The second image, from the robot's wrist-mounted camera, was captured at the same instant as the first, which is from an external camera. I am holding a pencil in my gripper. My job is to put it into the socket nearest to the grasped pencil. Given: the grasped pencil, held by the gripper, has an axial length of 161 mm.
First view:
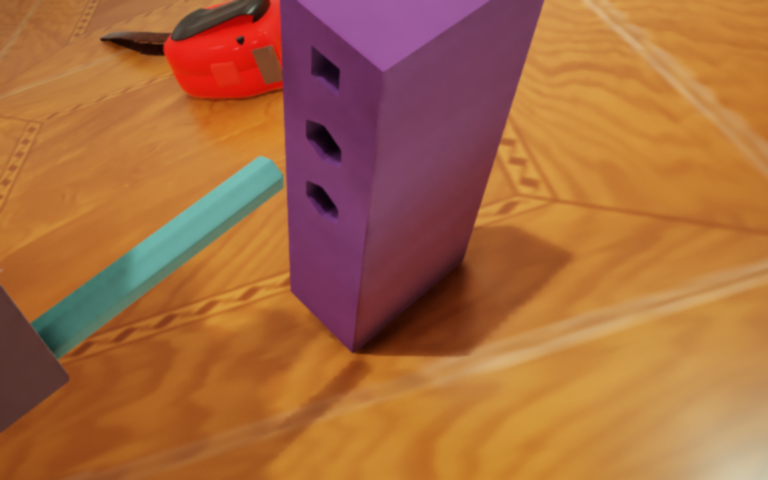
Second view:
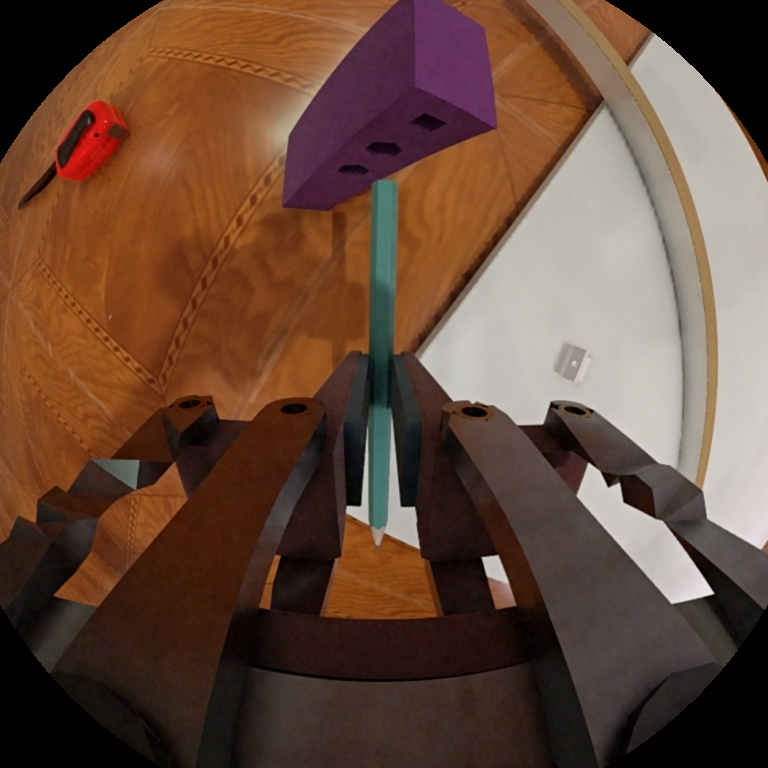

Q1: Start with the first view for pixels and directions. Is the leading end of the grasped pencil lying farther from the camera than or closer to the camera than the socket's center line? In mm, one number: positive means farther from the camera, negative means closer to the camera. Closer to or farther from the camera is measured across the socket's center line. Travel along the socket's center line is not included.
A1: -2
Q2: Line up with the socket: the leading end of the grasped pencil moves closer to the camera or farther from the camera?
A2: farther
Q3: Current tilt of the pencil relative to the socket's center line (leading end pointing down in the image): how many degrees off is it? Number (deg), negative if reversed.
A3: -2
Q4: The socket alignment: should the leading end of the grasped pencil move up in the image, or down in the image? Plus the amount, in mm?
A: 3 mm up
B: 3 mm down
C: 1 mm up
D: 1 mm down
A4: D
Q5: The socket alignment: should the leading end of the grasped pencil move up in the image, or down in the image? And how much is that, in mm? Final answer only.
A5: 1 mm down
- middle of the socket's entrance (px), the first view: (323, 143)
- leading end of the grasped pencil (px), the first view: (273, 170)
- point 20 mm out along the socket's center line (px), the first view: (256, 190)
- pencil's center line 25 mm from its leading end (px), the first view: (183, 237)
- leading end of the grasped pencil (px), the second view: (385, 182)
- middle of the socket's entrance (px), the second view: (383, 149)
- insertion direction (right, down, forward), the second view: [0.03, -0.96, -0.29]
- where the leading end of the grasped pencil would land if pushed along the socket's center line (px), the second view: (386, 147)
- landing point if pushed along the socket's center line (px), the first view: (322, 136)
